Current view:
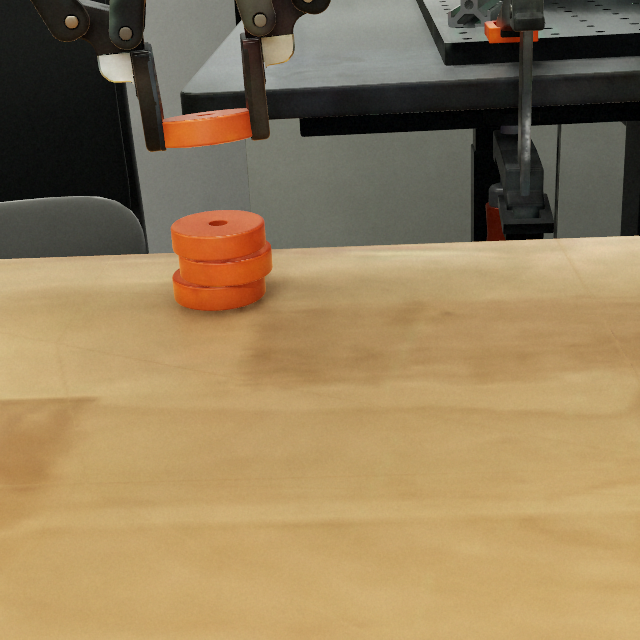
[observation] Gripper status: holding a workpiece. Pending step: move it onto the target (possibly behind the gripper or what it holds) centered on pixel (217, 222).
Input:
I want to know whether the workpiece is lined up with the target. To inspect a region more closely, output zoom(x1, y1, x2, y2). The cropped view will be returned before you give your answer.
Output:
zoom(130, 130, 300, 300)
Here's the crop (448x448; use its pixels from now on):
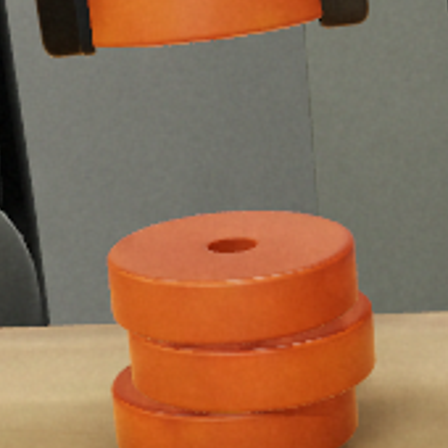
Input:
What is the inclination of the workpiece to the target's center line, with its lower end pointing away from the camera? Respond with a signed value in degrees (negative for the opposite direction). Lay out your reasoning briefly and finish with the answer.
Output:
If it were straight, the workpiece would be seen about 78° from end-on
It's seen about 85° from end-on
Its top leans 85 - 78 = 7° away from the camera, so its lower end points toward the camera
Final answer: -7
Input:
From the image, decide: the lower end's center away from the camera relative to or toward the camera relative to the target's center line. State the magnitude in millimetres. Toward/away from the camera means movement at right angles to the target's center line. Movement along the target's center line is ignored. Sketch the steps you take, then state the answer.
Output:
Lower end at (209, 30), target at (230, 244)
Gap along the axis ≈ 32.2 mm
Pushed straight on, it lands at (228, 243)
Its miss has a component of 0.8 px away from the camera
Scale that way ≈ 1.92 px/mm
Offset = 0.8 / 1.92 = 0.4 mm
Final answer: Away, 0.4 mm
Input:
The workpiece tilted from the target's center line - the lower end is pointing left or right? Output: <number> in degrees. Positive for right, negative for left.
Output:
3
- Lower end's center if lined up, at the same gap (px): (212, 30)
